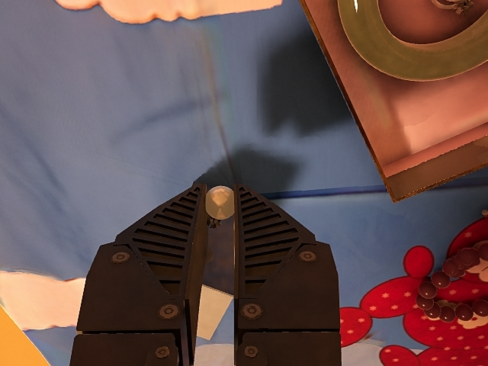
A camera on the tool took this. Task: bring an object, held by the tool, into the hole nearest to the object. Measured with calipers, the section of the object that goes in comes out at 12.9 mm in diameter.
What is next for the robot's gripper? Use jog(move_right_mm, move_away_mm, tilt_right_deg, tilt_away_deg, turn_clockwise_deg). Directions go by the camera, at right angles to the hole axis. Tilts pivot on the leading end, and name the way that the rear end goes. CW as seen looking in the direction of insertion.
jog(-0.4, 4.0, 1, 5, 0)
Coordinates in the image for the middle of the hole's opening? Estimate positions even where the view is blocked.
(198, 252)
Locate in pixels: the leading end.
(210, 227)
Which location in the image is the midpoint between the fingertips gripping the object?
(220, 214)
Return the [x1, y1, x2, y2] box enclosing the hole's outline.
[183, 241, 213, 264]
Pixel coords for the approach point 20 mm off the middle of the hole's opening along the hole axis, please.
(212, 220)
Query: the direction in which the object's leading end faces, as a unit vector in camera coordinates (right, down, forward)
[-0.33, 0.74, 0.59]
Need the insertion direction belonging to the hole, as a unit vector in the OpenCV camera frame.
[-0.36, 0.77, 0.52]
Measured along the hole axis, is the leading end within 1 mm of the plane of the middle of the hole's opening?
No
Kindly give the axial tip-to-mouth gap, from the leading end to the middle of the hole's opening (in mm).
19.4
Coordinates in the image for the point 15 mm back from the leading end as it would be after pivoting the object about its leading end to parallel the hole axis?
(222, 201)
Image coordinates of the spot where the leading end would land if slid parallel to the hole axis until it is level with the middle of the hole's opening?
(197, 258)
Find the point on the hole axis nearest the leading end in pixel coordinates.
(212, 221)
